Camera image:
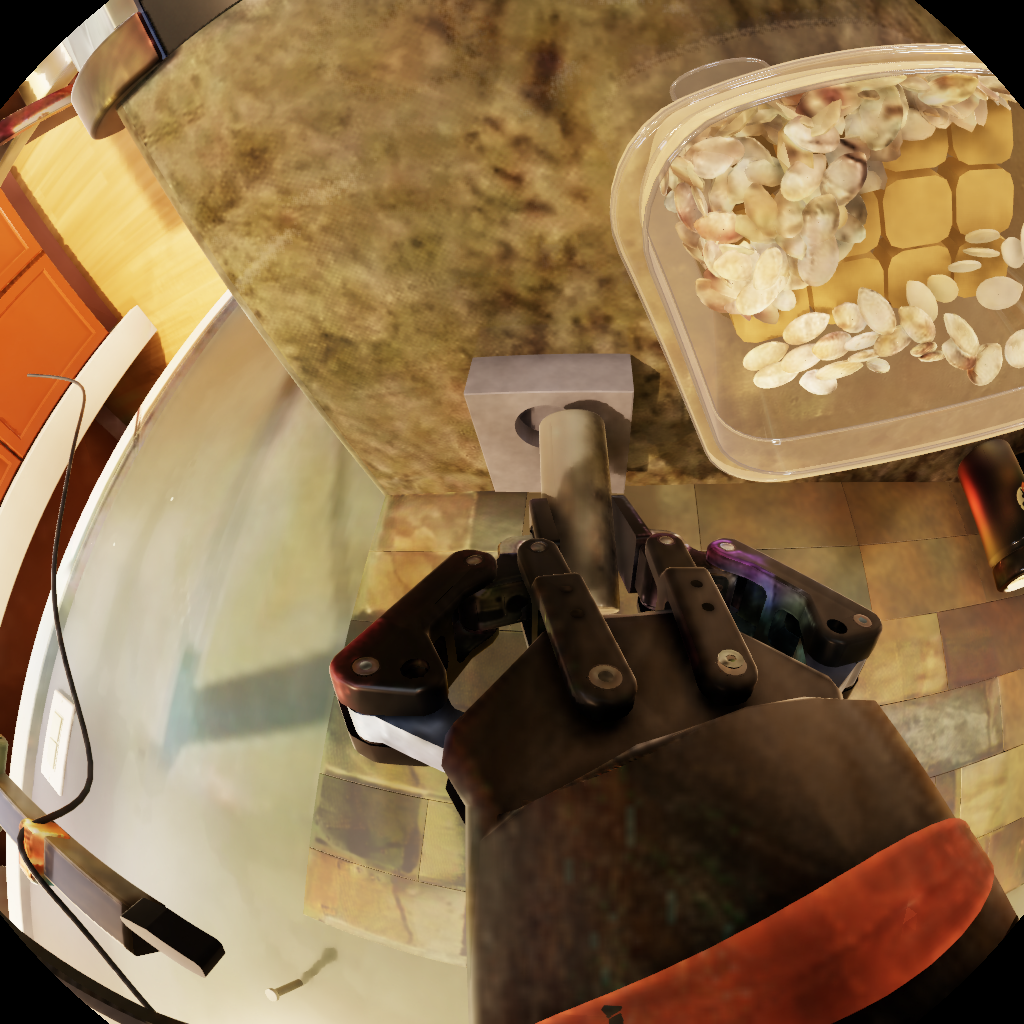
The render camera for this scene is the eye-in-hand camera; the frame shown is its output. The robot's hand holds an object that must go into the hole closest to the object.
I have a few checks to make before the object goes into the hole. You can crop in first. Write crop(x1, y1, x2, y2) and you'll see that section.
crop(440, 310, 750, 620)
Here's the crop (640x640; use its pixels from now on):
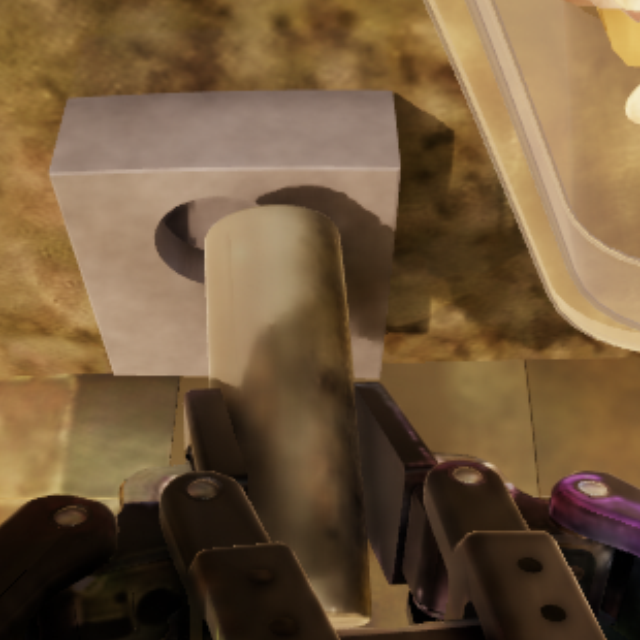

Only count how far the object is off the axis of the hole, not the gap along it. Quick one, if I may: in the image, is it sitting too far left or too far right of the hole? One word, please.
right

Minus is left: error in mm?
10.1 mm

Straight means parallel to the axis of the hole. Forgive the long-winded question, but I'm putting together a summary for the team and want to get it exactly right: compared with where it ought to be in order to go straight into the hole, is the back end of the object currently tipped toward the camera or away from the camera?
Away

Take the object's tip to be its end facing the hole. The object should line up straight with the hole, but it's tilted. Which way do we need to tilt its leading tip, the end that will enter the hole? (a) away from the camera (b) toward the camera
a

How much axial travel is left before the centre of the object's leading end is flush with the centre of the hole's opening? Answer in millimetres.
7.5 mm

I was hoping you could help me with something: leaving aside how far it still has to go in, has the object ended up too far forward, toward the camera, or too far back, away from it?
forward

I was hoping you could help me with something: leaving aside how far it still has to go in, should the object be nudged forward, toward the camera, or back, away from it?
back

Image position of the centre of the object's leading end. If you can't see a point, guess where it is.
x=271, y=238

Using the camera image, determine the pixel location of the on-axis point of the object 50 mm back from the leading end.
x=287, y=475

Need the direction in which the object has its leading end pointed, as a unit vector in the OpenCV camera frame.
[-0.01, -0.94, 0.34]

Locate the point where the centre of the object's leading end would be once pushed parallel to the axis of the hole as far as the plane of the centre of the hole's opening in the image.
x=272, y=211

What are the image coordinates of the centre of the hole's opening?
x=223, y=244

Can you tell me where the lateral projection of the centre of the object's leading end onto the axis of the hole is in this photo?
x=221, y=270

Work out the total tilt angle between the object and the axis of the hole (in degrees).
12°
